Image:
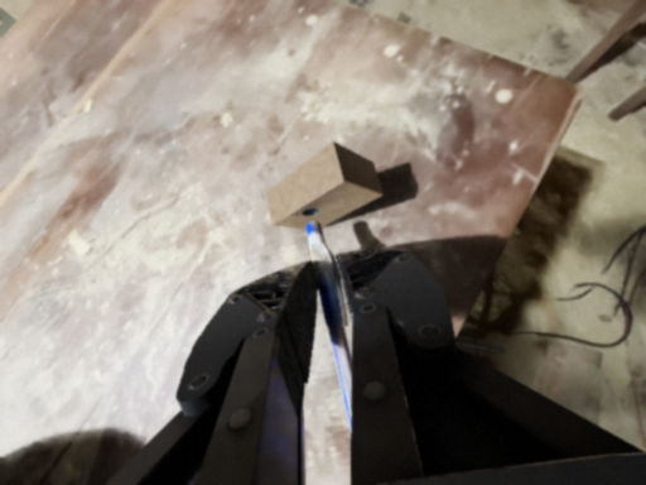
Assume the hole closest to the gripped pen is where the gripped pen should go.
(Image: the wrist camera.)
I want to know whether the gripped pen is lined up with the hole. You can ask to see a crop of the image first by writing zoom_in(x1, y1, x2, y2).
zoom_in(240, 180, 370, 310)
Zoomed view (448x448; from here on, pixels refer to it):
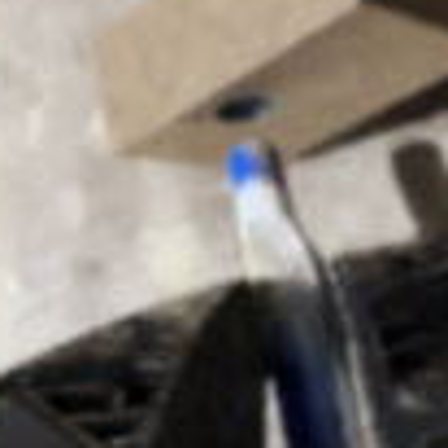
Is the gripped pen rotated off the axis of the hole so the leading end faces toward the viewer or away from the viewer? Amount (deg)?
away, 11°
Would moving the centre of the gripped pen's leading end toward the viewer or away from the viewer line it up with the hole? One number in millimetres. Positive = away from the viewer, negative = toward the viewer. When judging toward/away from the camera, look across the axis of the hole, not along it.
-1.8
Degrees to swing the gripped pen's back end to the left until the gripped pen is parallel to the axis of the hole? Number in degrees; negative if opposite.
-1
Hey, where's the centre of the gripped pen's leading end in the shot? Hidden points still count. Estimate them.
[252, 146]
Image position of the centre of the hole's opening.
[244, 110]
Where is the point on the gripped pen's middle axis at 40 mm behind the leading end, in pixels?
[300, 370]
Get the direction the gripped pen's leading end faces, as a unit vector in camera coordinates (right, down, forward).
[-0.20, -0.88, 0.43]
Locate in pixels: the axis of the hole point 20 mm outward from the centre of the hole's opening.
[270, 221]
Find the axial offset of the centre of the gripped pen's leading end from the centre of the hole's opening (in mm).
6.1 mm
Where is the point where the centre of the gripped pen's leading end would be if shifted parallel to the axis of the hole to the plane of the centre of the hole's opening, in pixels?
[244, 113]
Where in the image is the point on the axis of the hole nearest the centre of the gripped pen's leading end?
[252, 143]
